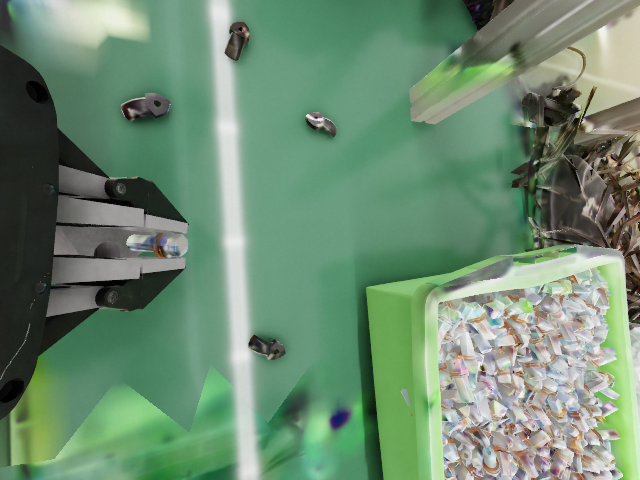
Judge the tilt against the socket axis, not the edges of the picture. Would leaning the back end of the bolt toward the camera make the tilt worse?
No
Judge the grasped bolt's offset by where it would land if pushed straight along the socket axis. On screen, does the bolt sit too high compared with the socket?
Yes
